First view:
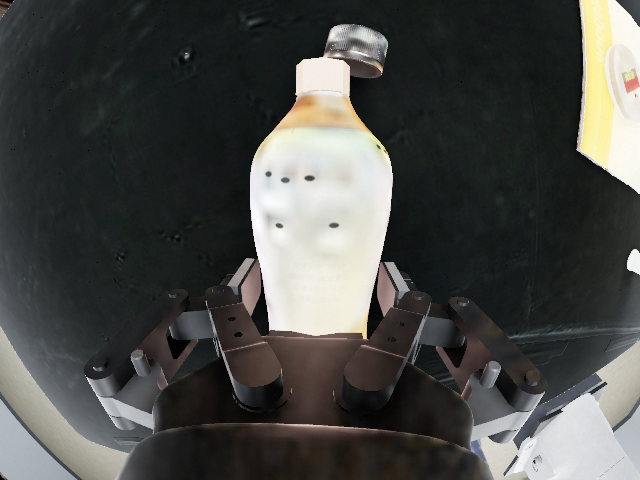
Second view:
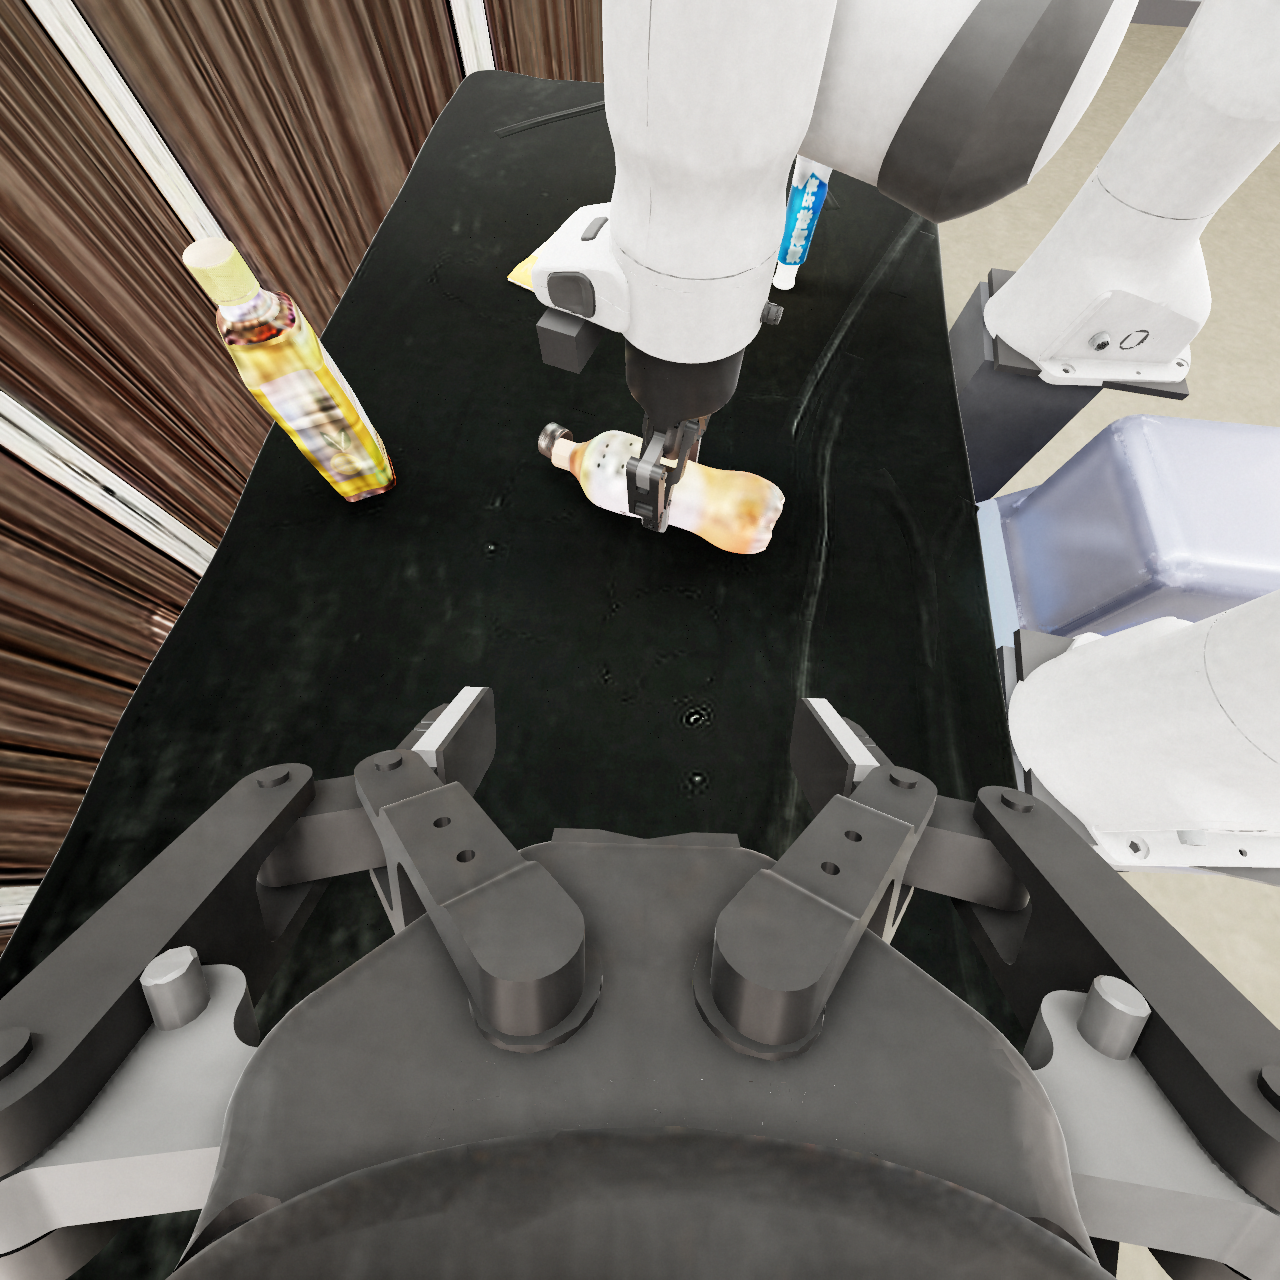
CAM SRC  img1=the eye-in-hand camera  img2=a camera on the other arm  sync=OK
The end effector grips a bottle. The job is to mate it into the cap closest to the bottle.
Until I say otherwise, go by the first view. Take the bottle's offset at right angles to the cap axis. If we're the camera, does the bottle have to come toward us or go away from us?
away from us

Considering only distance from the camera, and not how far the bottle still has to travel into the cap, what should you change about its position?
Move it farther from the camera

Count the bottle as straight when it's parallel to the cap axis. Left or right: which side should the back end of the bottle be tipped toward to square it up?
Left

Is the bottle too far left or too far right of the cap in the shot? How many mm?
Left, 14.0 mm

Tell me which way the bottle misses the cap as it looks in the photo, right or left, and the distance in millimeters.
Left, 14.0 millimeters

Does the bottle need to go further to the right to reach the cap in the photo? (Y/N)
Y
